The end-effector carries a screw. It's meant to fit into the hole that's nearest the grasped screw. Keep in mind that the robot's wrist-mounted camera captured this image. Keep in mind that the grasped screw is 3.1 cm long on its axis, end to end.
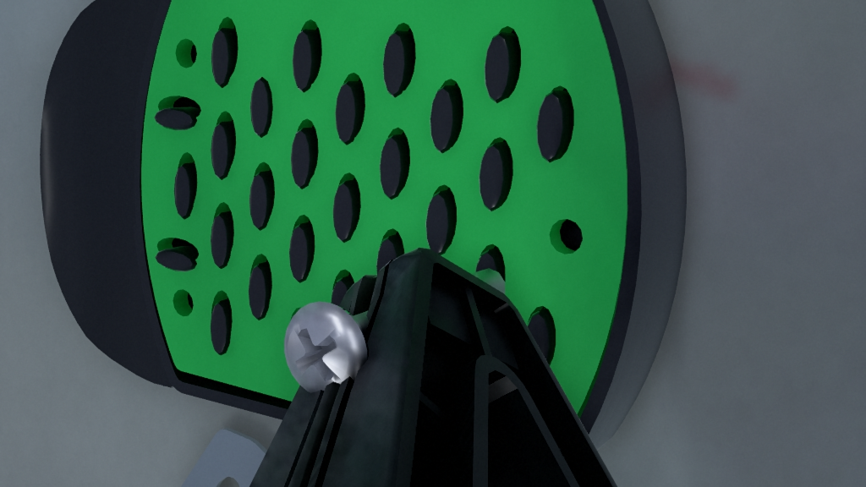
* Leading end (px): (489, 286)
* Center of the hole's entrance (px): (566, 236)
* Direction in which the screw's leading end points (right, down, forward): [0.49, -0.14, 0.86]
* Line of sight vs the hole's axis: 24°
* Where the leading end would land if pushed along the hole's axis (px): (561, 260)
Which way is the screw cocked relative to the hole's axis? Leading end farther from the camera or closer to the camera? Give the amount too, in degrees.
Farther, 1°
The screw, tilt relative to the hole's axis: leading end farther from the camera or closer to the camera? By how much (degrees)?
Farther, 1°
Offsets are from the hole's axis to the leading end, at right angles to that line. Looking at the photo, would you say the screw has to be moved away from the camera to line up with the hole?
No
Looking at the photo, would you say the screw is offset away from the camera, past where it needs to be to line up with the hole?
Yes
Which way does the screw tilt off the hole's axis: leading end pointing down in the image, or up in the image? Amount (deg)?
Up, 1°
